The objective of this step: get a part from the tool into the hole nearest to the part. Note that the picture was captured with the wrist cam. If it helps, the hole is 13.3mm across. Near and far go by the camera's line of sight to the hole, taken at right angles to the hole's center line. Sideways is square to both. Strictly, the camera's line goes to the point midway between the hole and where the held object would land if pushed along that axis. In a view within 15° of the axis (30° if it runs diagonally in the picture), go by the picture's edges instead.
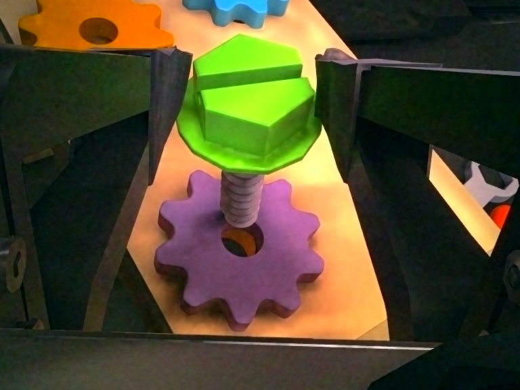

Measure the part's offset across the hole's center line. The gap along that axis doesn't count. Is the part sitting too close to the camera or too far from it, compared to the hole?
Too far
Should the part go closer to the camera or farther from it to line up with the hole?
Closer
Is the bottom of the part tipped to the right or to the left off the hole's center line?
right
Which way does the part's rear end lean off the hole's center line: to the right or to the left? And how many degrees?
left, 8°
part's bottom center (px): (240, 212)
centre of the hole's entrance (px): (242, 236)
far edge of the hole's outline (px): (250, 219)
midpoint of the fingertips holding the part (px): (252, 66)
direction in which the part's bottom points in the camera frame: [-0.09, 0.52, 0.85]
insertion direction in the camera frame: [-0.23, 0.49, 0.84]
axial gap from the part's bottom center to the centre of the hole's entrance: 2 mm
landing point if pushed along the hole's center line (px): (239, 216)
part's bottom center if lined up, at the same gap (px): (244, 233)
